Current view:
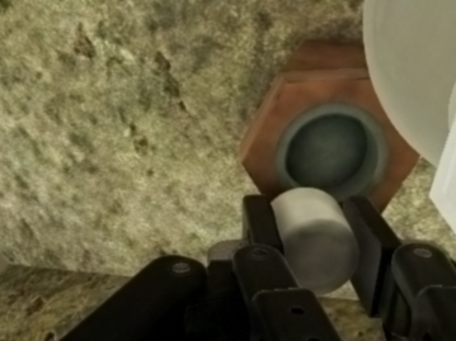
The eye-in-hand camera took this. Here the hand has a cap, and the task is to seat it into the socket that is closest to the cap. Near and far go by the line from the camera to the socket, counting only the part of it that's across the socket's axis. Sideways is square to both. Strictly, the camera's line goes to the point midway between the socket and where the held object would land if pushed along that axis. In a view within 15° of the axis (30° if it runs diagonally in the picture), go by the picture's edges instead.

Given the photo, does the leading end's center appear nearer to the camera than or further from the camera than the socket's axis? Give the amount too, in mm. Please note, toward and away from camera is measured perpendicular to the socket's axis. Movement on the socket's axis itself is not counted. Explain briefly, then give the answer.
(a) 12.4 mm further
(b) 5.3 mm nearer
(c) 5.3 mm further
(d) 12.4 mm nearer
Leading end at x=301, y=225, socket at x=331, y=159
Gap along the axis ≈ 9.0 mm
Pushed straight in, it lands at x=298, y=215
Its miss has a component of 35.3 px further from the camera
Scale that way ≈ 2.84 px/mm
Offset = 35.3 / 2.84 = 12.4 mm
So: a
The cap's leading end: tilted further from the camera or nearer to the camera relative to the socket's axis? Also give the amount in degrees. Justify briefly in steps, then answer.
If it were straight, the cap would be seen about 23° from end-on
It's seen about 27° from end-on
Its rear end leans 27 - 23 = 4° further from the camera, so its leading end points nearer to the camera
So: nearer, 4°
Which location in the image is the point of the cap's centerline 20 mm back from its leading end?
x=312, y=254
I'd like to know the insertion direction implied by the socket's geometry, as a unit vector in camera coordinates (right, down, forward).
[0.04, -0.40, 0.91]
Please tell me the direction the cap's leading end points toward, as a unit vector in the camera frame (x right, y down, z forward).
[0.01, -0.46, 0.89]
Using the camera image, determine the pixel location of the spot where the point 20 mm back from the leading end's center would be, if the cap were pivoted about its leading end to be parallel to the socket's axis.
x=311, y=251
